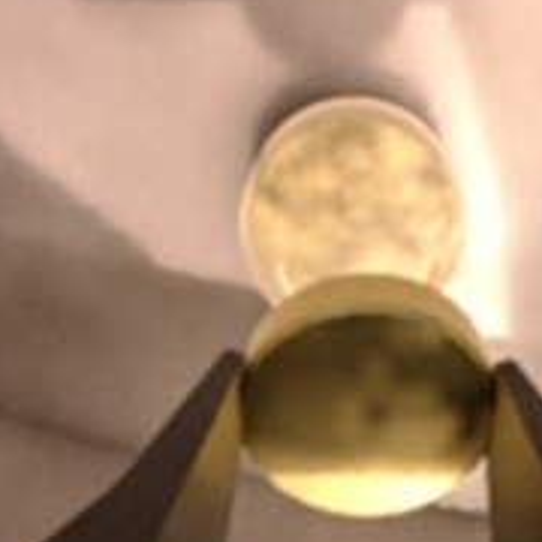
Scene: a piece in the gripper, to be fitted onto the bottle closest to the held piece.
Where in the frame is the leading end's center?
(367, 383)
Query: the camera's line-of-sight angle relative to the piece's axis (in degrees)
33 degrees
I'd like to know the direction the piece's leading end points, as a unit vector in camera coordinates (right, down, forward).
[0.07, -0.28, 0.96]
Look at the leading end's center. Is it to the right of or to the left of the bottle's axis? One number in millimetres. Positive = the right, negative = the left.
2.1
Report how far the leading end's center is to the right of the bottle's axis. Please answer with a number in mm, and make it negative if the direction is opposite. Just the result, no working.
2.1
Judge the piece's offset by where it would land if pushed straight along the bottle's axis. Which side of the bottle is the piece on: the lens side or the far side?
the far side
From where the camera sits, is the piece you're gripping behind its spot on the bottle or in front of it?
Behind
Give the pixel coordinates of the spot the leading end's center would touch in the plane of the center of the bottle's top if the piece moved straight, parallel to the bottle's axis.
(365, 301)
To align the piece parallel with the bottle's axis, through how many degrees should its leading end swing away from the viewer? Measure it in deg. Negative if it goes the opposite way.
1
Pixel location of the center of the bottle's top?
(353, 277)
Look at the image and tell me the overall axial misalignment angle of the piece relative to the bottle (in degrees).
2 degrees
